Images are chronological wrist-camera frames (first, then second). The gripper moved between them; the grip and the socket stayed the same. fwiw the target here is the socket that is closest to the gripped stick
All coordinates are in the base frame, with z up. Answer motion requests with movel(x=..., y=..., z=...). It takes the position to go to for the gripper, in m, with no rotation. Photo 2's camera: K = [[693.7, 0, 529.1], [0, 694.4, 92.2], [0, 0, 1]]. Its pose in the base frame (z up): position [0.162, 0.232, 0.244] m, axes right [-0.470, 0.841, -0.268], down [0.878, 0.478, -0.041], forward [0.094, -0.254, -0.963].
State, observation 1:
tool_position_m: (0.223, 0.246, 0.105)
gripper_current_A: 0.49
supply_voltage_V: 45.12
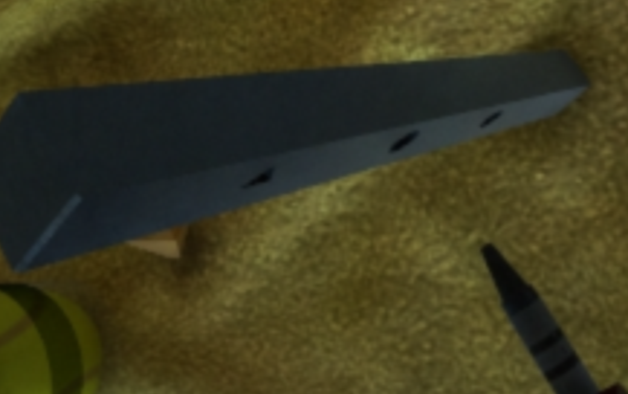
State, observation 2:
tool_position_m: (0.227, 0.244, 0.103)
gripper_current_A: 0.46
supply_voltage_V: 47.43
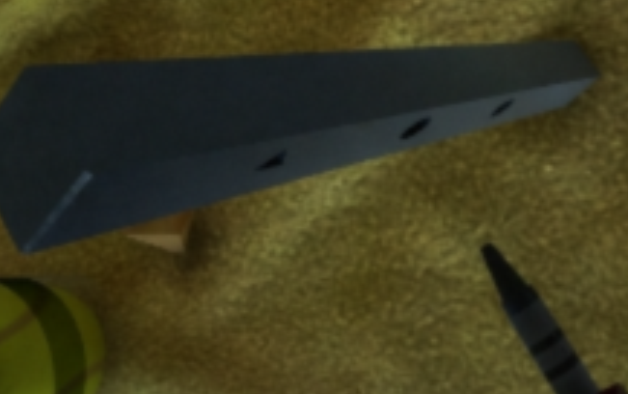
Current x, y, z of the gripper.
(0.227, 0.244, 0.103)
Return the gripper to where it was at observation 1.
movel(x=0.223, y=0.246, z=0.105)
